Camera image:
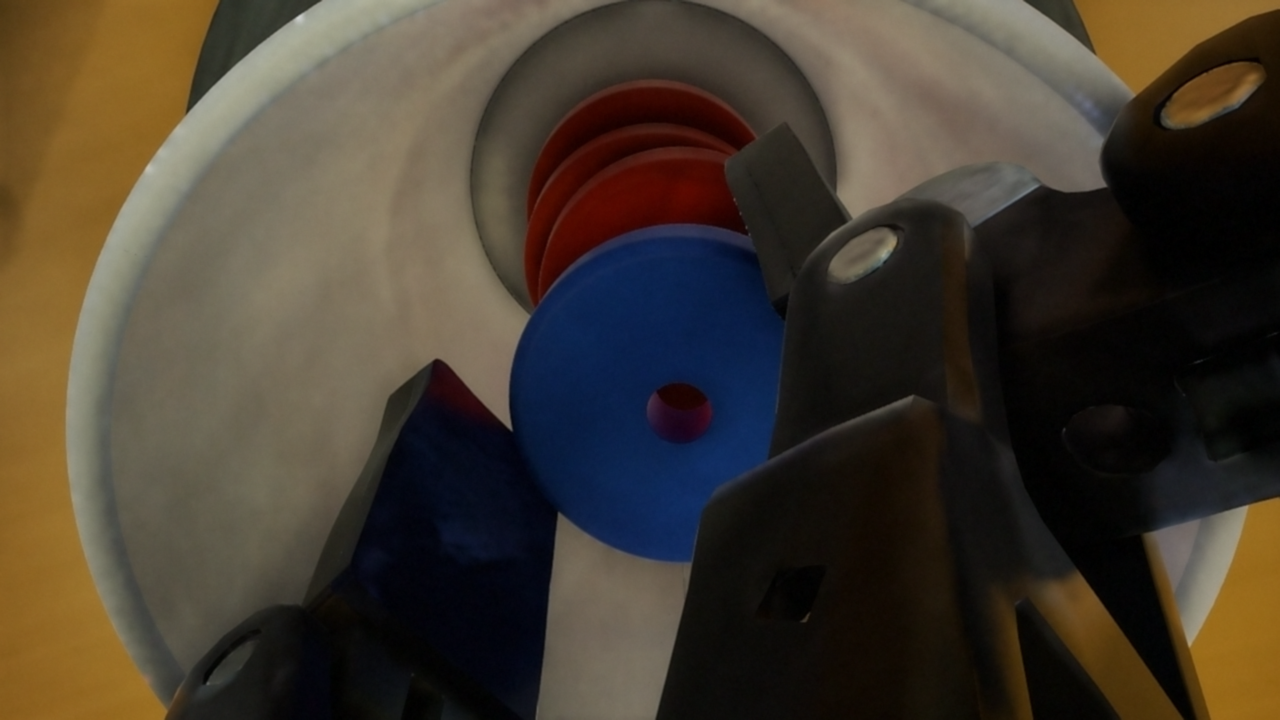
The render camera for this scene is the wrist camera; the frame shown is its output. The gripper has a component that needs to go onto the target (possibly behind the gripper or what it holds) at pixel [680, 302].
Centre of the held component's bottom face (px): (684, 381)
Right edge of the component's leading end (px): (849, 373)
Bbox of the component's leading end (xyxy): [525, 221, 849, 527]
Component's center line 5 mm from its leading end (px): (681, 397)
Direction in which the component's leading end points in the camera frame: [0.10, -0.32, 0.94]
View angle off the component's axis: 20°
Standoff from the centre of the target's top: 19 mm
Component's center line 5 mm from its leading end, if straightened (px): (685, 401)
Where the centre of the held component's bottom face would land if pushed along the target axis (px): (679, 318)
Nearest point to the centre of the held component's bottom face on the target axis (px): (684, 363)
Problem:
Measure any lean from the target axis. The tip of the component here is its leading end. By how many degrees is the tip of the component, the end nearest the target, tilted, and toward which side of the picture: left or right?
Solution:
5° to the right
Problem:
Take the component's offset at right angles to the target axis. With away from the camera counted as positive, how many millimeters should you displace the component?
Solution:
-2 mm
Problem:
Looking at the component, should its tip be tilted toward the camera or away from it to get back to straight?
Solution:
toward
